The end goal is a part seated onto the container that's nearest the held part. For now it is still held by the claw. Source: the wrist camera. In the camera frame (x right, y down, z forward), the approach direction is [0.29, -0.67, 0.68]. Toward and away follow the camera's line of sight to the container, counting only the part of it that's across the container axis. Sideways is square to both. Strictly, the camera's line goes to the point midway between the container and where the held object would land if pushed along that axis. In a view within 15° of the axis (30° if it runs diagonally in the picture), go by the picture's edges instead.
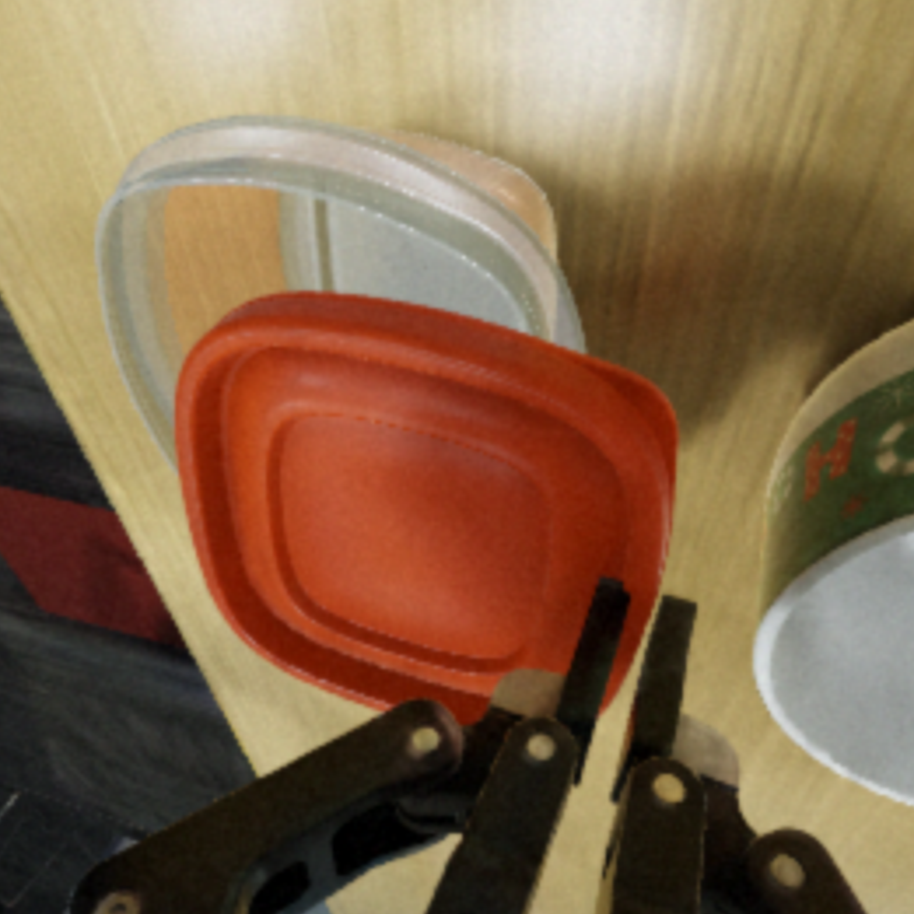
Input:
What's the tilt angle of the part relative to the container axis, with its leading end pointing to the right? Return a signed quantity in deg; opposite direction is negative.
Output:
5
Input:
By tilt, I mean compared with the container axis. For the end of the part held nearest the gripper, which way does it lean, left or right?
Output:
left
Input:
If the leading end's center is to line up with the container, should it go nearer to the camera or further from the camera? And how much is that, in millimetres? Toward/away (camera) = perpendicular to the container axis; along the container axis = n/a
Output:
1.8 mm nearer
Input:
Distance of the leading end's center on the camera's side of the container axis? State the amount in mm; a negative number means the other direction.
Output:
-1.8
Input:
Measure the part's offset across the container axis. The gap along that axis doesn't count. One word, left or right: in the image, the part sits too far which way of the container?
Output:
right
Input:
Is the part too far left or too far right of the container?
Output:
right
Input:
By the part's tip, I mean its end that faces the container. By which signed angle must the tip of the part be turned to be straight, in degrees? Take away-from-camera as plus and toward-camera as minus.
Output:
-8°
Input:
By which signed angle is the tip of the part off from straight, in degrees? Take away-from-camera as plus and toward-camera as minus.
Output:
+8°
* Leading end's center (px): x=423, y=528
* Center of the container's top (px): x=318, y=416
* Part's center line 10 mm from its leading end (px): x=407, y=555
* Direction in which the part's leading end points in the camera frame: [0.30, -0.54, 0.79]
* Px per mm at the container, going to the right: 4.3
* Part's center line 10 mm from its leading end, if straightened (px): x=408, y=560
